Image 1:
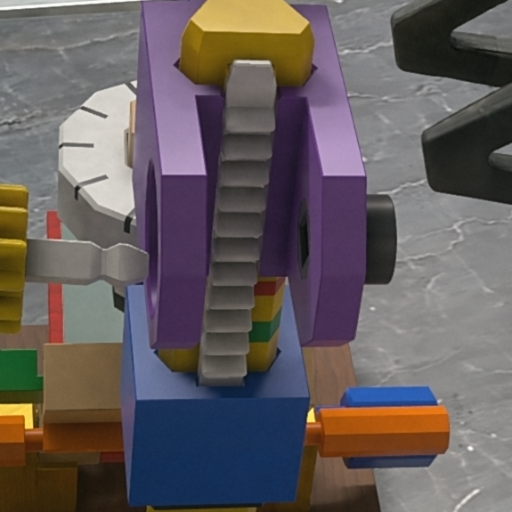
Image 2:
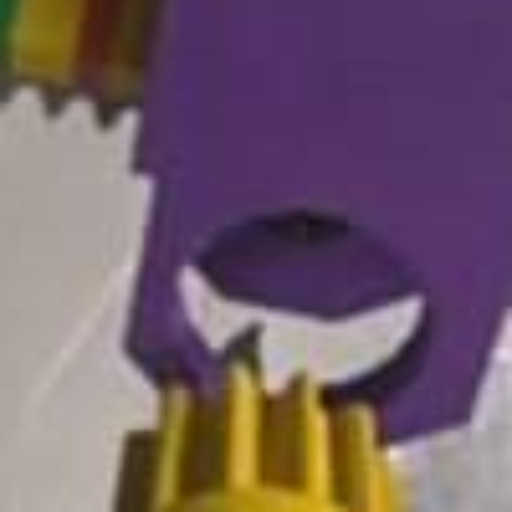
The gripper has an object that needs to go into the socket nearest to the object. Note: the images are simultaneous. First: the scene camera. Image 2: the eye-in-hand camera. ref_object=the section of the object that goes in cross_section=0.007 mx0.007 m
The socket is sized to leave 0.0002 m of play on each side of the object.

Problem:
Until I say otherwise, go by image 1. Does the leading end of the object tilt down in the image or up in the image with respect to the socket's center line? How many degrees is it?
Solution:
Down, 4°

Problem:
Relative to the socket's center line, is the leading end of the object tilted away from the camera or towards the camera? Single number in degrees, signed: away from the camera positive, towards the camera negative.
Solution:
0

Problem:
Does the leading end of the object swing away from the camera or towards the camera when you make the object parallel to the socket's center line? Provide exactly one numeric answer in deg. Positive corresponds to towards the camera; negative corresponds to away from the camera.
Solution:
0

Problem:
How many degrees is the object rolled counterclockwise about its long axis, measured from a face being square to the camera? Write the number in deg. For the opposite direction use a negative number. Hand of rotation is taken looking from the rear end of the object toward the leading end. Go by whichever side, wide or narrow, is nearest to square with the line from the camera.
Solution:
10

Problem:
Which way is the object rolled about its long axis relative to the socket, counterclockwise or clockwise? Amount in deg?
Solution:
Clockwise, 9°
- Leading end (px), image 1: (147, 267)
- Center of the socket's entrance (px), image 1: (304, 239)
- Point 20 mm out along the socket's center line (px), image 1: (195, 239)
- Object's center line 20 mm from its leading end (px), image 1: (35, 260)
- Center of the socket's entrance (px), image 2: (306, 196)
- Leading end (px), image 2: (257, 340)
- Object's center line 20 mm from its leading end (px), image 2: (256, 459)
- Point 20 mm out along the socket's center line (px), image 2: (301, 282)
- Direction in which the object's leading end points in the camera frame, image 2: [0.03, -0.36, 0.93]
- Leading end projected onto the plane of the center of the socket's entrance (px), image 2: (271, 207)
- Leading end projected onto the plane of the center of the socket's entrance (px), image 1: (303, 266)

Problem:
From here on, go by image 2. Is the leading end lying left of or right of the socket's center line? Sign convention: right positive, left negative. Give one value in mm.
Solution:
-4.5

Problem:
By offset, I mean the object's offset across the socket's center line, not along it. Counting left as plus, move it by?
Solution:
-4.5 mm
